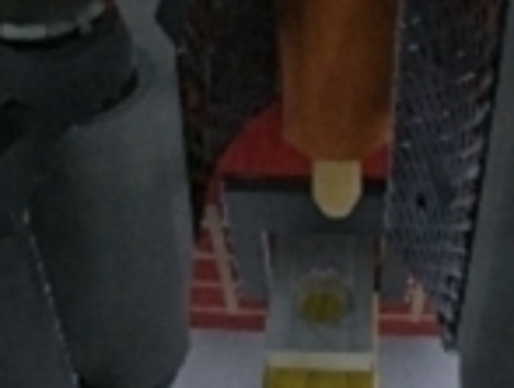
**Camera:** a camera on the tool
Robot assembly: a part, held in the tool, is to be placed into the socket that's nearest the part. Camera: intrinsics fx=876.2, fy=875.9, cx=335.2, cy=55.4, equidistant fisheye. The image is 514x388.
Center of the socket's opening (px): (321, 298)
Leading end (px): (335, 209)
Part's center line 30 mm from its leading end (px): (338, 36)
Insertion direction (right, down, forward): [-0.01, 0.64, 0.76]
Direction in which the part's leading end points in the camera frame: [-0.01, 0.78, 0.62]
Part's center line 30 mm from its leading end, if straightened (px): (339, 72)
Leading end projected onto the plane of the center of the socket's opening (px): (334, 264)

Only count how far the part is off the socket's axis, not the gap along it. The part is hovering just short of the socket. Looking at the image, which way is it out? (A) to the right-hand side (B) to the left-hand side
A

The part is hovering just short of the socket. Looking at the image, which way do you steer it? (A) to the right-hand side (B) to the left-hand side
B

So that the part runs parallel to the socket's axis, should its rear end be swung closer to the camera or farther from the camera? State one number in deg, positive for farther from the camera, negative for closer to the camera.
-11

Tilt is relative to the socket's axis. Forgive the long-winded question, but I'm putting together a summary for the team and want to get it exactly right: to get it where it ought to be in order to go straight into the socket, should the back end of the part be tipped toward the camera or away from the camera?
Toward

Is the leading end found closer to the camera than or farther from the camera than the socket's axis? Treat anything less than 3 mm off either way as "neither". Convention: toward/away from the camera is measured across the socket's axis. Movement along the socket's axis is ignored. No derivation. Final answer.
Farther

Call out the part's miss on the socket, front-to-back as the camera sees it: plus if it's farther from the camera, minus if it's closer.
+5.8 mm
